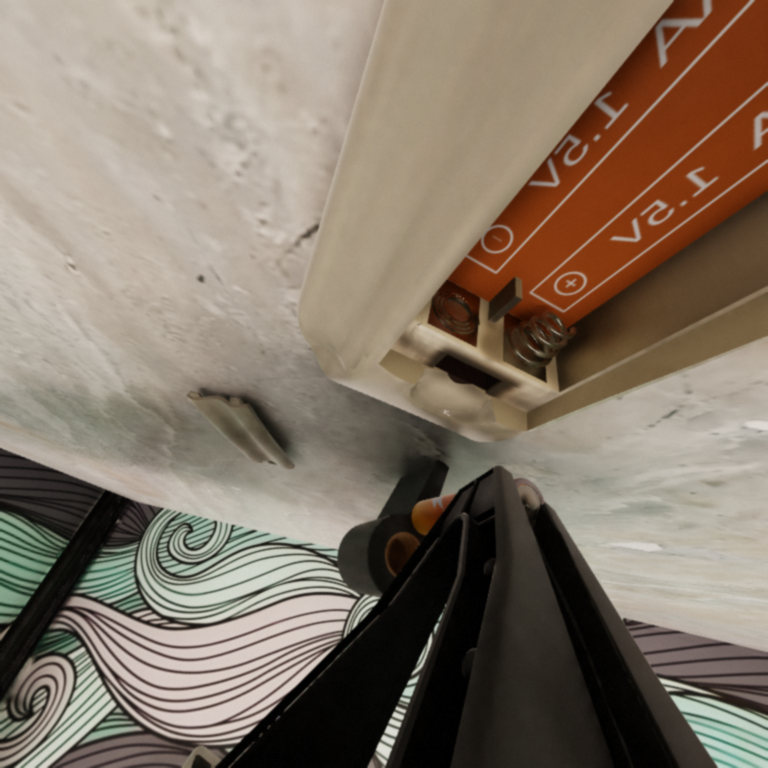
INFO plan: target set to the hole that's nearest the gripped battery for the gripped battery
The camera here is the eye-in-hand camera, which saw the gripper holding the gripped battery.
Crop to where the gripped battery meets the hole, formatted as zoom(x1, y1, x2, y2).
zoom(330, 430, 510, 610)
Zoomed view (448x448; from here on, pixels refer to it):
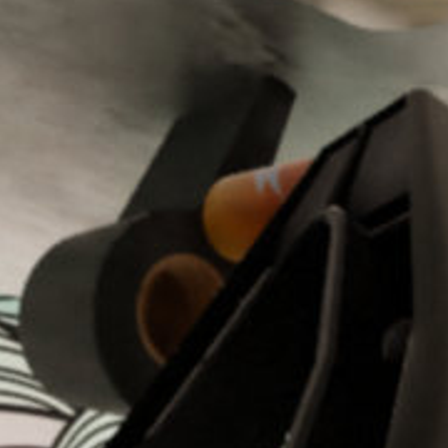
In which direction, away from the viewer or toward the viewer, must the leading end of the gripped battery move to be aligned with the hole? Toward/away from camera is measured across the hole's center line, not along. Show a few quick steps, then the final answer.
Leading end at [235, 218], hole at [185, 311]
Gap along the axis ≈ 1.0 mm
Pushed straight in, it lands at [231, 219]
Its miss has a component of 59.4 px away from the viewer
Scale that way ≈ 7.11 px/mm
Offset = 59.4 / 7.11 = 8.4 mm
So: toward
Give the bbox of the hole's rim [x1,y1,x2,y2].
[142, 260, 226, 366]
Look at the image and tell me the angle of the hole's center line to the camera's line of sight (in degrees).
26
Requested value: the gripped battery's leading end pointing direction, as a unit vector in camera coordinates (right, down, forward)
[-0.41, 0.41, 0.82]
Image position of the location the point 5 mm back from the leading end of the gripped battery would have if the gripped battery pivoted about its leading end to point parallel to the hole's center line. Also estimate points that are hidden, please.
[254, 214]
